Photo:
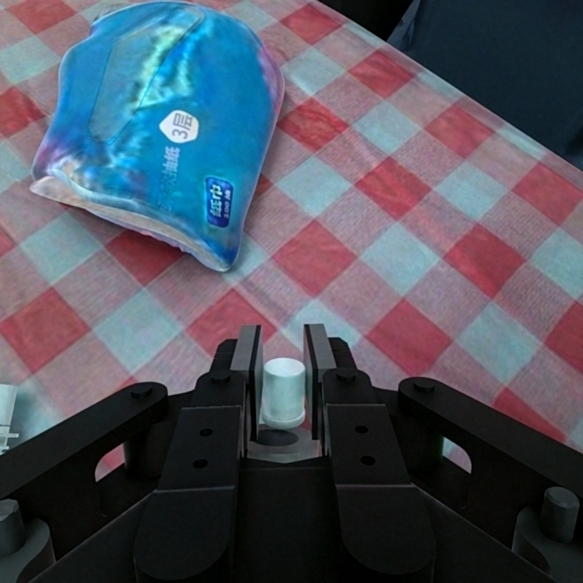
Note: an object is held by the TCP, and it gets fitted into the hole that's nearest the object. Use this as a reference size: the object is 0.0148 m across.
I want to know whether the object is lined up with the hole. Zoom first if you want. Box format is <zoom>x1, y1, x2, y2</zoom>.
<zoom>220, 330, 360, 470</zoom>
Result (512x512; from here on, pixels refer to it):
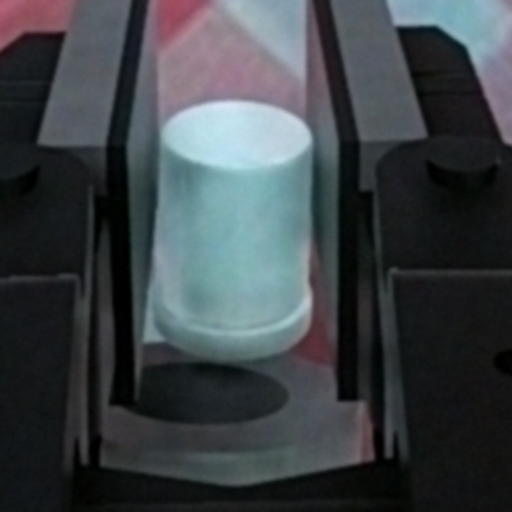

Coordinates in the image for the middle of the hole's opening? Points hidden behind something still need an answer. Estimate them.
(198, 391)

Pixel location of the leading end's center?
(230, 316)

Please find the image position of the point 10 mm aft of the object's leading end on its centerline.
(234, 220)

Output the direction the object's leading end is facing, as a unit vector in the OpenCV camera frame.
[-0.03, 0.95, 0.30]

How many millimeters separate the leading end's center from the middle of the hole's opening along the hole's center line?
4.0 mm

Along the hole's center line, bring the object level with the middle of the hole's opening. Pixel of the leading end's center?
(228, 358)

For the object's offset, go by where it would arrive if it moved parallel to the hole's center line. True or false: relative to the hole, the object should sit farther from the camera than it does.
False

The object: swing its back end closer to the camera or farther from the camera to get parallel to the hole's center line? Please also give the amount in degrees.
16° farther

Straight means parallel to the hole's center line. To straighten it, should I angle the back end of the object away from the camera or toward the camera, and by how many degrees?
Away from the camera, 16 degrees

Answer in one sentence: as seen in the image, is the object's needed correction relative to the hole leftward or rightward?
Its needed correction is leftward.

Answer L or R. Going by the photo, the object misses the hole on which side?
R
